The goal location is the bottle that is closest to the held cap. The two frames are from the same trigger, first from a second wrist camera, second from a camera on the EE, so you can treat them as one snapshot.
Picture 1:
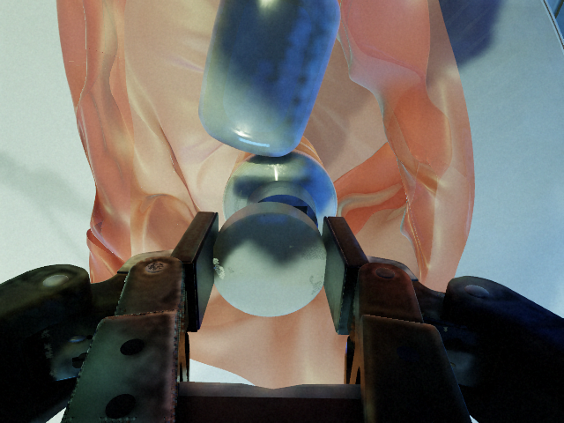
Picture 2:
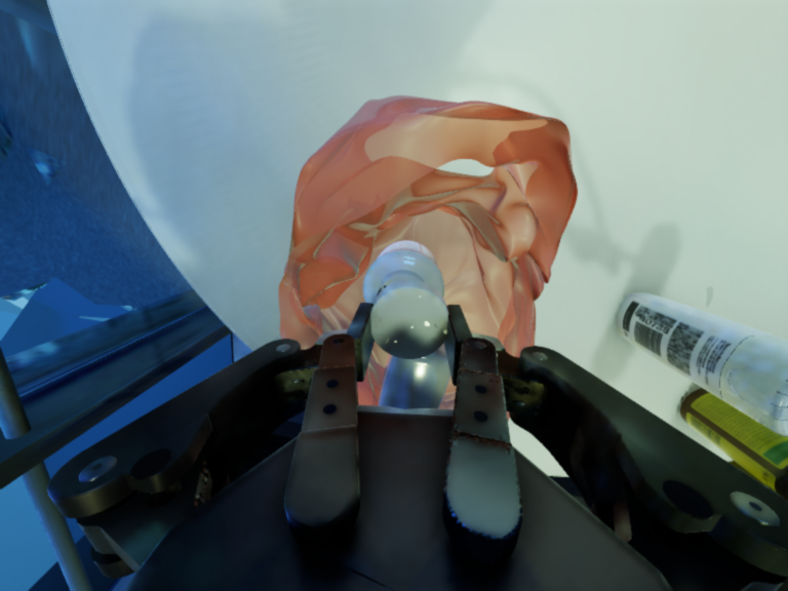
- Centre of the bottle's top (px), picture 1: [281, 229]
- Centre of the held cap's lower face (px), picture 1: [269, 253]
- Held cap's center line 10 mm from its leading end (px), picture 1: [269, 266]
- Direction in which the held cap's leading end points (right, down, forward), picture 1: [-0.03, -0.35, 0.94]
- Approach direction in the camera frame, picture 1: [-0.03, -0.40, 0.92]
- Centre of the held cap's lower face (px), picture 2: [409, 315]
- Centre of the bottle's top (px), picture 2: [402, 302]
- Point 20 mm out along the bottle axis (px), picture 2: [400, 314]
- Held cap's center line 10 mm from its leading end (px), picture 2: [409, 324]
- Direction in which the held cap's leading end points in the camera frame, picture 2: [0.07, -0.35, 0.93]
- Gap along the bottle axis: 20.3 mm
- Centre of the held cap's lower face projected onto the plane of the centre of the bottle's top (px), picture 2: [410, 302]
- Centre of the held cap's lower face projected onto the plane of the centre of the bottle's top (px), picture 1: [269, 228]
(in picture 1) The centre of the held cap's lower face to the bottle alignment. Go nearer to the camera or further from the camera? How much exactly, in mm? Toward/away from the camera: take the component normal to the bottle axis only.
Further, 0.5 mm
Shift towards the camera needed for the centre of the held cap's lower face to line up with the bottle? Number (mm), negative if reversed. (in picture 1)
-0.5
